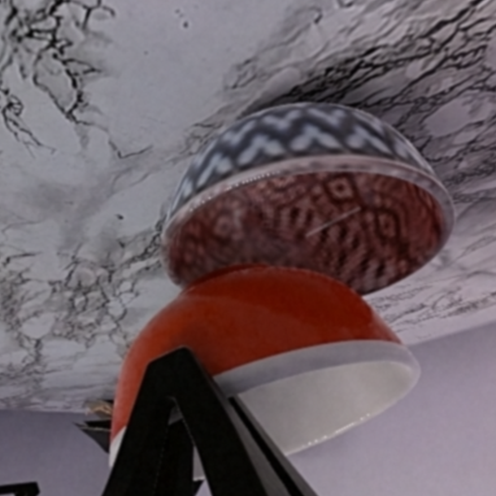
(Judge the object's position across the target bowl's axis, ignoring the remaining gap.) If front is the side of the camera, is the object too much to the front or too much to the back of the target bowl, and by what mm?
Too much to the back, 16.9 mm.
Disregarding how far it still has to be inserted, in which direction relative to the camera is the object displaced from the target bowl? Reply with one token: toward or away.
away
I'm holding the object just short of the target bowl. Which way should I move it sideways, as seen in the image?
Right.
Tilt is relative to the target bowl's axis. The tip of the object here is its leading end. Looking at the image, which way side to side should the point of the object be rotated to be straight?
Right
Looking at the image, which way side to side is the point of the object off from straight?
Left
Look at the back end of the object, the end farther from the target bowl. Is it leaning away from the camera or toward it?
Toward it
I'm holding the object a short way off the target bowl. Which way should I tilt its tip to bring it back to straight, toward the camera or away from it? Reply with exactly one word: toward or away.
toward
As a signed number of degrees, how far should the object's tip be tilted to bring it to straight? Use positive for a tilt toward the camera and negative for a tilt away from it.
+7°
